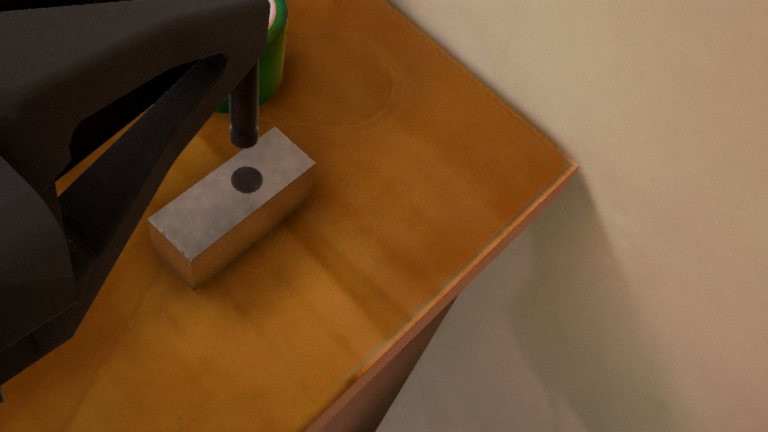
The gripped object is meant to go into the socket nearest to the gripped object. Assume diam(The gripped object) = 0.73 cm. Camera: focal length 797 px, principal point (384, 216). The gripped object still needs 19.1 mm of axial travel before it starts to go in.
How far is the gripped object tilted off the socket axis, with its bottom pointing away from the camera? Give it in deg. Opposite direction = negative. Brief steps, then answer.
Bottom at (244, 139)
10 mm back along its center line: (244, 112)
If it were straight, that would be at (245, 116)
The difference has a component of 3.4 px away from the camera
At about 3.25 px/mm, that's 3.4 / 3.25 = 1.0 mm
Its tail end leans asin(1.0 / 10) = 6° that way, so its bottom points towards the camera
So: -6
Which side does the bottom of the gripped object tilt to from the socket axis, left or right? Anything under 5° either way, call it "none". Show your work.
Bottom at (244, 139)
10 mm back along its center line: (244, 112)
If it were straight, that would be at (245, 116)
The difference has a component of 1.1 px left
At about 4.09 px/mm, that's 1.1 / 4.09 = 0.3 mm
Its tail end leans asin(0.3 / 10) = 2° that way, so its bottom points right
So: none
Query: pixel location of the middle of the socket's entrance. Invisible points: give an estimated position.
(246, 179)
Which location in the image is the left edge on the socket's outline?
(230, 178)
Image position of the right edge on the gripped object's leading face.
(258, 140)
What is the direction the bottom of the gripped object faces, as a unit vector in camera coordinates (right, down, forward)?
[-0.13, 0.58, 0.80]
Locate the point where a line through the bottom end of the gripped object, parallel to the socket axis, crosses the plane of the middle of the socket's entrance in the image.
(242, 178)
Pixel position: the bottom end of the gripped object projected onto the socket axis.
(248, 140)
